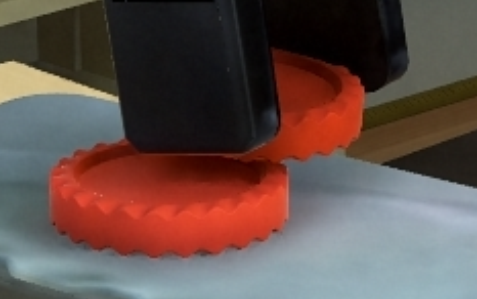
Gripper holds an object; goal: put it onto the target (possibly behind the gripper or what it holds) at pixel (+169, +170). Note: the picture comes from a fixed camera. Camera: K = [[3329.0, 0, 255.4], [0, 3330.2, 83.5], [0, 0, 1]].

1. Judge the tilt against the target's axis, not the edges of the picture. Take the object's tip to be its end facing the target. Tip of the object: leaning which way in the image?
Left
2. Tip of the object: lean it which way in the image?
Right
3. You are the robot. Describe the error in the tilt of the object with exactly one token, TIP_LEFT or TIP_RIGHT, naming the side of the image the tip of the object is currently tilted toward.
TIP_LEFT
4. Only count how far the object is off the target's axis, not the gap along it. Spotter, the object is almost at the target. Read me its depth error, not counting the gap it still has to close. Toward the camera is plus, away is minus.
-13.4 mm
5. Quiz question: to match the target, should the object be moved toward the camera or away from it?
Toward it
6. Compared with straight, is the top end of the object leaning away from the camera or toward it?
Toward
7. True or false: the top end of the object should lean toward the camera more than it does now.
False
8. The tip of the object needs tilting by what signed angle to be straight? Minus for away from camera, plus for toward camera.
+2°
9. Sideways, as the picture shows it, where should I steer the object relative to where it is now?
Further left
